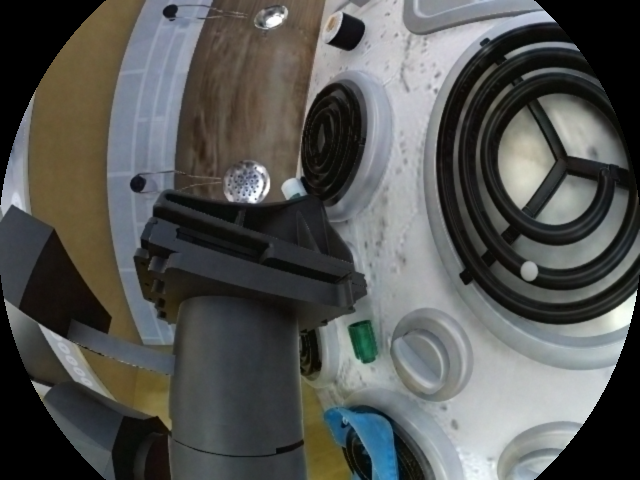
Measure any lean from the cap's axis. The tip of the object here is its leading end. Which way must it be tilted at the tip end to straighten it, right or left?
left
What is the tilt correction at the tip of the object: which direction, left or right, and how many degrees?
Left, 12°
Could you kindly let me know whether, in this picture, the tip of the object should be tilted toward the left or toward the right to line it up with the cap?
The tip should be tilted toward the left.
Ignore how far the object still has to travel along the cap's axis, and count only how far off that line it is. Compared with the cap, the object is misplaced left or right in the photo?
Left
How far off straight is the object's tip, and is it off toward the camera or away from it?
8°, toward the camera
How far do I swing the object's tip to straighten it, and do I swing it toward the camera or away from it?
8°, away from the camera
